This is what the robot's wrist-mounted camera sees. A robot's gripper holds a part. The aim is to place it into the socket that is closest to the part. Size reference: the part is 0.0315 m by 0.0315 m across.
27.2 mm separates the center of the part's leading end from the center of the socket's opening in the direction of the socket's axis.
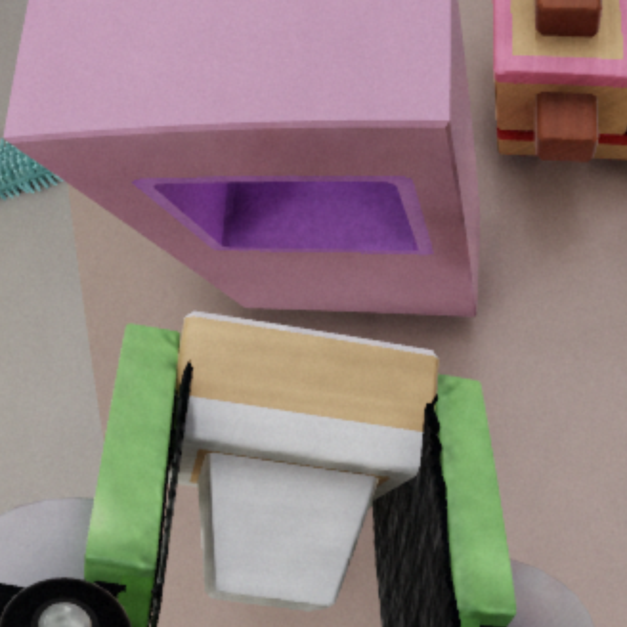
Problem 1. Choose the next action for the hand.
Swing the part's back end 2.2° to the right and 11.4° further from the camera, pivoting on its leading end. Turn it 21.2° anticlockwise, as seen from its back end. Shift the part 21 mm further from the camera. Then slide it straight in.
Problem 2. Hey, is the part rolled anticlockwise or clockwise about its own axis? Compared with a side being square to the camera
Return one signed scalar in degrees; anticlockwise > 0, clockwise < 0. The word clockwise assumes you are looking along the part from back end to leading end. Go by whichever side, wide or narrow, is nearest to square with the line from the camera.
-7.2
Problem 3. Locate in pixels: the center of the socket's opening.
[296, 219]
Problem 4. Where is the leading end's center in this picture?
[295, 366]
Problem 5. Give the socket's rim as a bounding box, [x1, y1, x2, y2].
[149, 182, 419, 251]
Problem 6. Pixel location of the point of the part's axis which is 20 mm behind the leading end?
[277, 511]
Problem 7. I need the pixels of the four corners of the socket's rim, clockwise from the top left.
[149, 184], [395, 182], [419, 251], [223, 247]
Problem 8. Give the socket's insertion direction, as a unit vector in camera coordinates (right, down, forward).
[0.09, -0.99, 0.08]
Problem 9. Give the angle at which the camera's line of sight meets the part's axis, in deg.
71.6
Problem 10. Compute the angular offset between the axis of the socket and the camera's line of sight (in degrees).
73.4
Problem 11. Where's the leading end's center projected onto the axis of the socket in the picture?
[283, 382]
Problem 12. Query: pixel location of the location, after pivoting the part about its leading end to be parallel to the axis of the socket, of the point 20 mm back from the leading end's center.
[283, 514]
